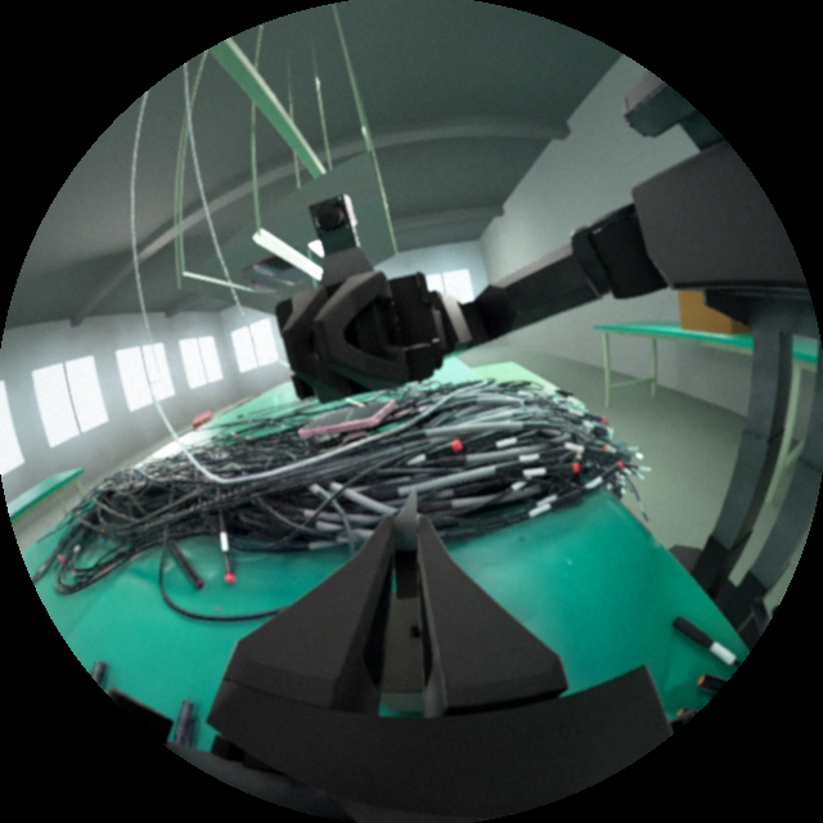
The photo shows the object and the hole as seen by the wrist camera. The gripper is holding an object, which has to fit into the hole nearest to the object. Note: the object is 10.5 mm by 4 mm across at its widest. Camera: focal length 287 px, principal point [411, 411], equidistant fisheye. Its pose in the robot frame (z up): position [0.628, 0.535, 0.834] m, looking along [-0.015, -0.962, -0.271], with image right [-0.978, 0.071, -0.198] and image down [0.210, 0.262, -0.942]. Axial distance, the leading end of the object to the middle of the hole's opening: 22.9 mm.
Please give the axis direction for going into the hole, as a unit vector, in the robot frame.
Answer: [0.00, 0.00, -1.00]
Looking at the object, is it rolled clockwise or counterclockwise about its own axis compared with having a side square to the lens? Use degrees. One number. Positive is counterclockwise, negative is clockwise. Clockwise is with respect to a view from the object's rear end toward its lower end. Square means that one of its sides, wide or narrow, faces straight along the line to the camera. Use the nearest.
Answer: 5
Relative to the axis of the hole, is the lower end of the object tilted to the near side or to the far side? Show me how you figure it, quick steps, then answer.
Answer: If it were straight, the object would be seen about 39° from end-on
It's seen about 34° from end-on
Its rear end leans 39 - 34 = 5° to the near side, so its lower end points to the far side
Final answer: Far side
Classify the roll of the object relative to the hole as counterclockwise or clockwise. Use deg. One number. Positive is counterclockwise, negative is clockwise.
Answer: 7
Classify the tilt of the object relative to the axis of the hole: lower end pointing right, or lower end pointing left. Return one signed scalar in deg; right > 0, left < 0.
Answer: -10
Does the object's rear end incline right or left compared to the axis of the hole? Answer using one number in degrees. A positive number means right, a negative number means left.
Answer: 10
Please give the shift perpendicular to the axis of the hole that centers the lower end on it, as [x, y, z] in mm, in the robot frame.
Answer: [-3.3, 6.9, 0.0]
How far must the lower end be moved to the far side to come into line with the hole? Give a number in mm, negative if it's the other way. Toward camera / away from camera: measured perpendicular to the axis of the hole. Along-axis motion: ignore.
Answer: -7.4
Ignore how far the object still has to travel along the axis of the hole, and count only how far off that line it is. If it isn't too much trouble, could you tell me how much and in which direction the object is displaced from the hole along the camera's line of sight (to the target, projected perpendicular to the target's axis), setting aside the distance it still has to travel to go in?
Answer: 7.4 mm away from the camera
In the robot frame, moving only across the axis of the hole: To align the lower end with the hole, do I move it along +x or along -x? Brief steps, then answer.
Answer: Move right ≈ 1.9 mm, along [-0.98, -0.19, 0.00]
Move to the far side ≈ -7.4 mm, along [0.19, -0.98, 0.00]
x: 1.9 × -0.98 + -7.4 × 0.19 = -3.3 mm
Final answer: -x
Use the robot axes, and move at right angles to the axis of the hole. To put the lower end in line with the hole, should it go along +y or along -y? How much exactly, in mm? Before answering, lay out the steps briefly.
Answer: Move right ≈ 1.9 mm, along [-0.98, -0.19, 0.00]
Move to the far side ≈ -7.4 mm, along [0.19, -0.98, 0.00]
y: 1.9 × -0.19 + -7.4 × -0.98 = 6.9 mm
Final answer: 6.9 mm +y
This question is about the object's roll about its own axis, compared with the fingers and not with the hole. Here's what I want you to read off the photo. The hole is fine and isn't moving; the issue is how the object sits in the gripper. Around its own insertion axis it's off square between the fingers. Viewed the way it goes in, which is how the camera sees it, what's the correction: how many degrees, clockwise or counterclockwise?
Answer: 7 degrees clockwise
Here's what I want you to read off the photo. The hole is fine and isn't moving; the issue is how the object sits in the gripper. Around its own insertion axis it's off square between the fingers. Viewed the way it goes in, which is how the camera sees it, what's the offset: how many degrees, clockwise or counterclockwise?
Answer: 7 degrees counterclockwise
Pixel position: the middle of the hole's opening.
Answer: [424, 630]
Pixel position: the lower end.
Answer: [407, 596]
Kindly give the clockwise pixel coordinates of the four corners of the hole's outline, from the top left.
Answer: [410, 625], [439, 622], [439, 635], [410, 638]
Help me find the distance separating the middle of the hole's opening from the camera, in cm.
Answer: 15.4 cm
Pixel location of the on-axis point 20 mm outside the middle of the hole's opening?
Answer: [417, 610]
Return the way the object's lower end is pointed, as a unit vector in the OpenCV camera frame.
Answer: [0.00, 0.95, 0.32]
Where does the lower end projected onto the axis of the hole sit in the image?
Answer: [416, 607]
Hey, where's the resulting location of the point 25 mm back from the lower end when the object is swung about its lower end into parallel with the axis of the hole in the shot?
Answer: [394, 561]
